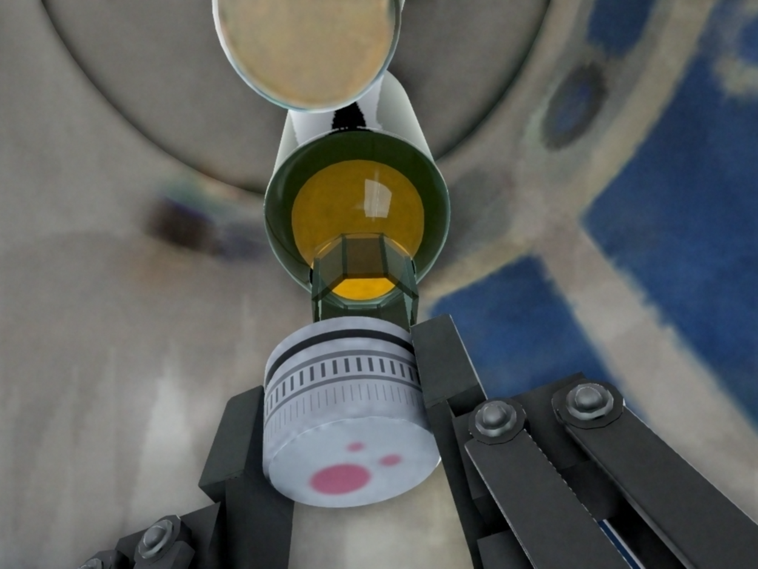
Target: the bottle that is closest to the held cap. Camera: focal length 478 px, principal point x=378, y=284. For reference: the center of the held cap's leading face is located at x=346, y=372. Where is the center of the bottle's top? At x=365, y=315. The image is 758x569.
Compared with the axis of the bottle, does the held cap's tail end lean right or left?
Right

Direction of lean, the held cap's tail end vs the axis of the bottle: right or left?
Right

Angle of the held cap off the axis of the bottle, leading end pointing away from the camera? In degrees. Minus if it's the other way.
-3

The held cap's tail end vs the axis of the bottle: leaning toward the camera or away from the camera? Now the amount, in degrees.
3 degrees away

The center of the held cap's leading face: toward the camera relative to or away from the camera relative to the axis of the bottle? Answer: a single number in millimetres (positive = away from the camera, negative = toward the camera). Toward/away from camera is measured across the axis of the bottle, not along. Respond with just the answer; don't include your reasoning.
0

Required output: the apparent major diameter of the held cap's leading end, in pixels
160

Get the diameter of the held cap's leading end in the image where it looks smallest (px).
101

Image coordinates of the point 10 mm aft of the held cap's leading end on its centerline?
x=351, y=419

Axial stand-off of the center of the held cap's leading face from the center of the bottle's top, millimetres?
16 mm

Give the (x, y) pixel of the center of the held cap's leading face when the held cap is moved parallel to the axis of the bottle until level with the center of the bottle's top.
x=345, y=315

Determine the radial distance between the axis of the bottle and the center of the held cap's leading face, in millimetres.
4
